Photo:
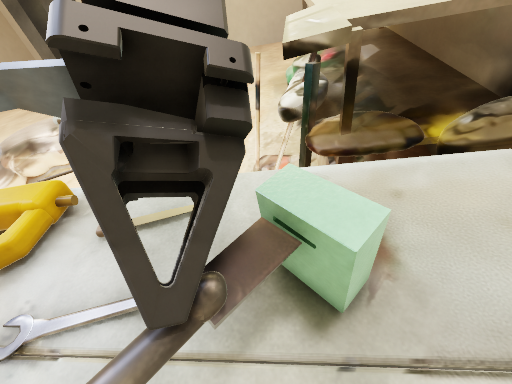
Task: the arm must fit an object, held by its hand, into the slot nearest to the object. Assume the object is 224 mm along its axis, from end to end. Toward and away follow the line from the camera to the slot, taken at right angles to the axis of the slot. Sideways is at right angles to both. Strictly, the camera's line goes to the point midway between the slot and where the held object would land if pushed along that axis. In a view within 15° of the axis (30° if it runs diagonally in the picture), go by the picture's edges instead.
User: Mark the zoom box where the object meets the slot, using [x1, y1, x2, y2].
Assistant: [140, 124, 400, 384]
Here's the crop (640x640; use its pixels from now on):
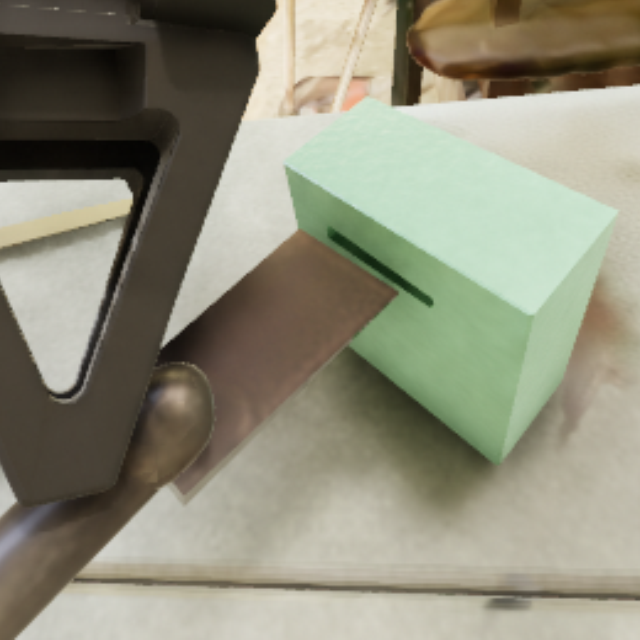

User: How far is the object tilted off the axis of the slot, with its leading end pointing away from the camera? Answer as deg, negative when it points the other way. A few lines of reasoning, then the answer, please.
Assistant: If it were straight, the object would be seen about 66° from end-on
It's seen about 64° from end-on
Its back end leans 66 - 64 = 2° nearer to the camera, so its leading end points further from the camera
Answer: 2

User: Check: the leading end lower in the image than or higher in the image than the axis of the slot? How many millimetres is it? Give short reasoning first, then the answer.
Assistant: Leading end at (346, 259), slot at (376, 264)
Gap along the axis ≈ 5.6 mm
Pushed straight in, it lands at (362, 244)
Its miss has a component of 24.2 px toward the top of the picture
Scale that way ≈ 4.24 px/mm
Offset = 24.2 / 4.24 = 5.7 mm
Answer: higher, 5.7 mm

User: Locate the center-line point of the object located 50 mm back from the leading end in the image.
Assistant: (183, 417)

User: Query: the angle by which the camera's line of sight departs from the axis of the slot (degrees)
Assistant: 65°
